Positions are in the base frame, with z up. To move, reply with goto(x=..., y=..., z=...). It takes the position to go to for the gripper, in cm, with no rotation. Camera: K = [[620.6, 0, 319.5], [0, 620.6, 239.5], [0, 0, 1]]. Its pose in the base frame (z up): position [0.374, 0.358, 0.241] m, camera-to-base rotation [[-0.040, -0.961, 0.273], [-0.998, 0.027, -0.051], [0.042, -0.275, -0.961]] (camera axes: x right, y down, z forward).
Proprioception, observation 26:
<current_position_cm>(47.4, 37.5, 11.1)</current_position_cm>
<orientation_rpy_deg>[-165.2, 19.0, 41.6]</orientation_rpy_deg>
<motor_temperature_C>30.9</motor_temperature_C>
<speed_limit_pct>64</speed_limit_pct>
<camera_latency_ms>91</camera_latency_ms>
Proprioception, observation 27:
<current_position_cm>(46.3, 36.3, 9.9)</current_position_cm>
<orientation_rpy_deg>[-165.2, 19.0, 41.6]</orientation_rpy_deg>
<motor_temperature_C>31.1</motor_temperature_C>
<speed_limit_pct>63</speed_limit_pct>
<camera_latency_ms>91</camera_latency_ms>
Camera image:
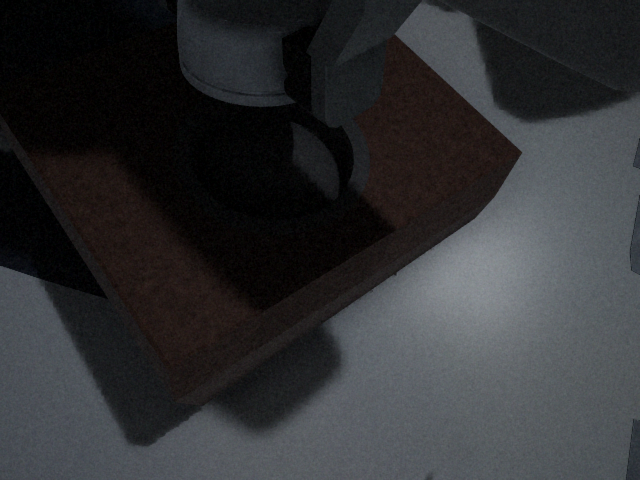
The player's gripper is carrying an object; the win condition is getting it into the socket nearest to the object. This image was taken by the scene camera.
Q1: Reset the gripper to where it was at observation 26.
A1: goto(x=47.4, y=37.5, z=11.1)

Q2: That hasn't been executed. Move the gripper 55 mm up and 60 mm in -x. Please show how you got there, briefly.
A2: Now at (46.3, 36.3, 9.9)
Move by (-6.0, 0.0, 5.5)
x: 46.3 - 6.0 = 40.3
y: 36.3 + 0.0 = 36.3
z: 9.9 + 5.5 = 15.4
=> goto(x=40.3, y=36.3, z=15.4)

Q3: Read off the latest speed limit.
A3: 63%
